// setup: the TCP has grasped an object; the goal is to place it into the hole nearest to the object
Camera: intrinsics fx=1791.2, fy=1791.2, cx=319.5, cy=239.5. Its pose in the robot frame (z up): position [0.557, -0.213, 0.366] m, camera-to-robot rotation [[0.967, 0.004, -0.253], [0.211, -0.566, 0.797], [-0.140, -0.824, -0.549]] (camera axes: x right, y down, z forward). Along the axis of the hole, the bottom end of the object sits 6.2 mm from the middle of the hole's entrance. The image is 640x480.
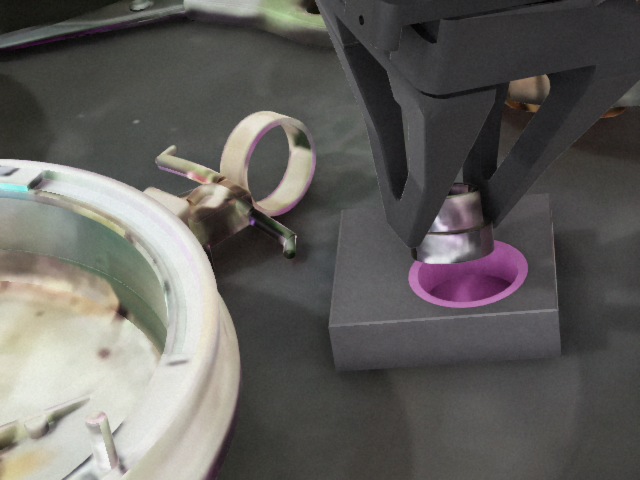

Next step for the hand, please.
Swing the object's top 19° to the near side, pivoting on its lower end. Move the object 3.7 mm right. Then push it straight in.

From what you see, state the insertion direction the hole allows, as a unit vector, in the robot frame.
[0.00, 0.00, -1.00]

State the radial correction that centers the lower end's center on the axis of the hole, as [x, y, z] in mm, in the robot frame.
[4.0, -0.9, 0.0]

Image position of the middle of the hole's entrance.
[467, 272]

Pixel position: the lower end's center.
[452, 252]

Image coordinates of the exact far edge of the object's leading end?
[451, 242]

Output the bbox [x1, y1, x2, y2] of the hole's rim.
[417, 243, 518, 302]

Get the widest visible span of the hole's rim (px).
101 px

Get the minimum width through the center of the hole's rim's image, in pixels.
58 px

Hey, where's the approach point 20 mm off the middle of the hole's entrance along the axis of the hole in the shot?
[461, 215]

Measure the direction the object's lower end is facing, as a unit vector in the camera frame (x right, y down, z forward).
[0.10, 0.96, 0.25]

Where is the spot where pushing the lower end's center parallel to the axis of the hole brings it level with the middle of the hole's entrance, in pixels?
[454, 270]

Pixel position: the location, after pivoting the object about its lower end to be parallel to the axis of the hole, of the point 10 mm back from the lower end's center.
[449, 224]
